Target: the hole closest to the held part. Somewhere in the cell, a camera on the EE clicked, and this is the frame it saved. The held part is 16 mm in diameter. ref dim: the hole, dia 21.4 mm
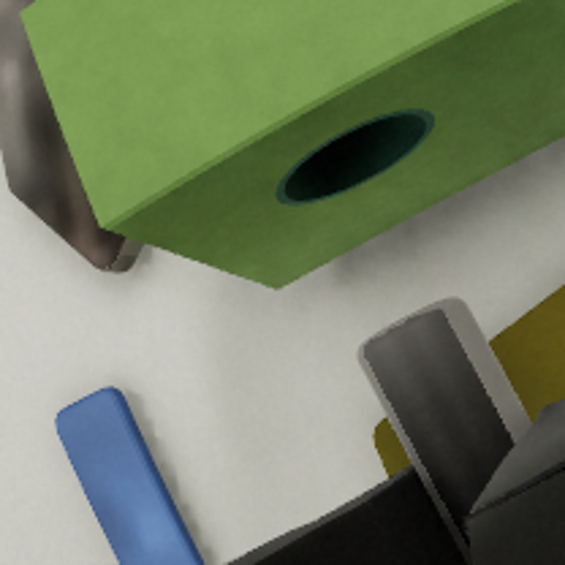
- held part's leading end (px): (405, 320)
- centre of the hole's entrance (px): (356, 159)
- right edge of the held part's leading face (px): (459, 291)
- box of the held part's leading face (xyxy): [351, 290, 458, 349]
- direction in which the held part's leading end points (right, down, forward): [-0.47, -0.88, 0.09]
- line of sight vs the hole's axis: 72 degrees
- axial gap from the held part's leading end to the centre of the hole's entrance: 22.5 mm
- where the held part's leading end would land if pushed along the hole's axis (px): (329, 173)
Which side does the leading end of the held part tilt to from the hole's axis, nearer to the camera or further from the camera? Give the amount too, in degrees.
2 degrees nearer
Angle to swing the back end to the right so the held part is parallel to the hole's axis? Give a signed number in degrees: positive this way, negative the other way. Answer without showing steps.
-1
